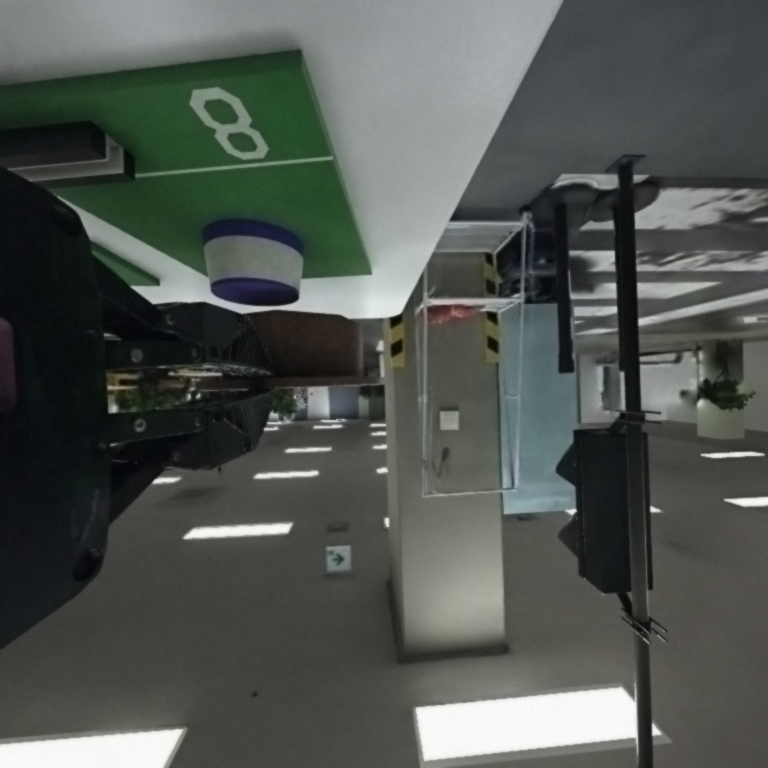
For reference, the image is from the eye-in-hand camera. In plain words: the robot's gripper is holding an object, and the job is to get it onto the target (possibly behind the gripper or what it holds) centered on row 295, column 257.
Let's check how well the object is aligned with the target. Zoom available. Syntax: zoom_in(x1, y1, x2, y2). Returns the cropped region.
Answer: zoom_in(210, 230, 450, 470)
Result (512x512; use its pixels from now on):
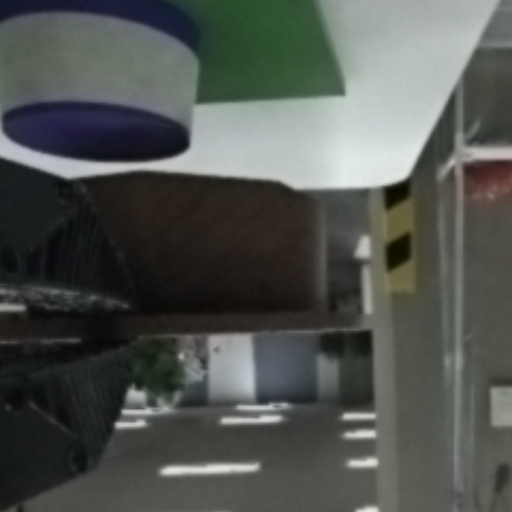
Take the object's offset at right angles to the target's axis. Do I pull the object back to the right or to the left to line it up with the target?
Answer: left
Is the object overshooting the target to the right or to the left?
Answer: right
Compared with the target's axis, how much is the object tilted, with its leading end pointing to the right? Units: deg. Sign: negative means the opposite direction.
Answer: -1
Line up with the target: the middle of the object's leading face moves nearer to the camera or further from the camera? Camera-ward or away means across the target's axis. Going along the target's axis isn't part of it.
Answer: Nearer
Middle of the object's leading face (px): (176, 205)
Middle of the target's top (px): (100, 140)
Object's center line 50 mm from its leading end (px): (181, 336)
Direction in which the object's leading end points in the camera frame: [-0.04, -1.00, 0.00]
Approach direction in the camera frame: [-0.03, -1.00, 0.01]
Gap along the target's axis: 17 mm
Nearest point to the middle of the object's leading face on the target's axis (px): (101, 191)
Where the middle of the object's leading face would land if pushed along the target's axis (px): (175, 160)
